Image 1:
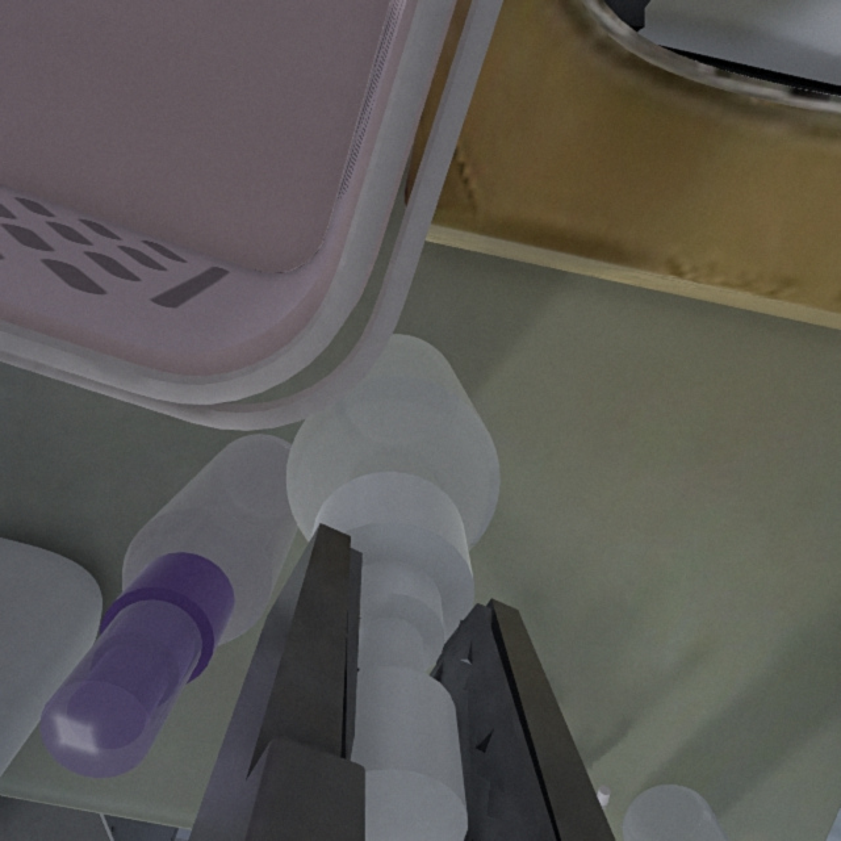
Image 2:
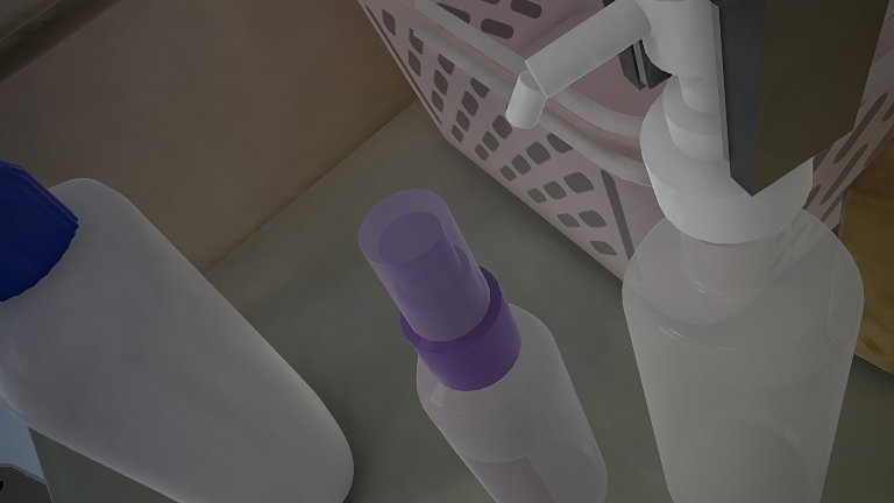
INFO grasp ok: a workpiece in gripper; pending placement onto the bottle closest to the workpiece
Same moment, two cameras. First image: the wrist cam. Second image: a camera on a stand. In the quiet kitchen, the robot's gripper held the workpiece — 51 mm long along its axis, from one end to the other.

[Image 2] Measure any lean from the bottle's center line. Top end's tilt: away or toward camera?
toward

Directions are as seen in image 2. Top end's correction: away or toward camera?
away

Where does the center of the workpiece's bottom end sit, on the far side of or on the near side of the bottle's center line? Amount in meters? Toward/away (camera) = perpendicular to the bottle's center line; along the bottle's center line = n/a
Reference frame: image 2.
0.0007 m to the far side

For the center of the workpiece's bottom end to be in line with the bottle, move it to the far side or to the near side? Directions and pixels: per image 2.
near side

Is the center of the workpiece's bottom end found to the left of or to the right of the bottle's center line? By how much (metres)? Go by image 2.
0.0003 m left

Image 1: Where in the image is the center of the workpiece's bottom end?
[389, 537]

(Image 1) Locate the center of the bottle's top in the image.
[393, 501]

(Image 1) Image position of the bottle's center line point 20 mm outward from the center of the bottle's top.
[392, 541]

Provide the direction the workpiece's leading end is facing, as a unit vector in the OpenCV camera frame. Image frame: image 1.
[-0.01, -0.41, 0.91]

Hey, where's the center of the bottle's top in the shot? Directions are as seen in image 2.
[734, 250]

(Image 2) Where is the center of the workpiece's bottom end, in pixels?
[731, 180]

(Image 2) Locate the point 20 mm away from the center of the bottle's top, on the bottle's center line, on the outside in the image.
[733, 180]

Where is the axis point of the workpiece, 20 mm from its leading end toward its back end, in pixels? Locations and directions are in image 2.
[714, 112]

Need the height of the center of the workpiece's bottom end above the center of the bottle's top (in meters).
0.0193

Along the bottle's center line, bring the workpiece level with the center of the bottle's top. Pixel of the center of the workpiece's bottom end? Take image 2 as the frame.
[733, 247]

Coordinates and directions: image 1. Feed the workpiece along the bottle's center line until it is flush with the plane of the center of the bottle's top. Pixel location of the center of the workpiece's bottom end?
[390, 499]

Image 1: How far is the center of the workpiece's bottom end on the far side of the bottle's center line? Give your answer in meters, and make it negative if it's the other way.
-0.0005

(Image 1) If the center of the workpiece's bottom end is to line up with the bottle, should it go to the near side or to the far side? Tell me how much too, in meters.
0.0005 m to the far side
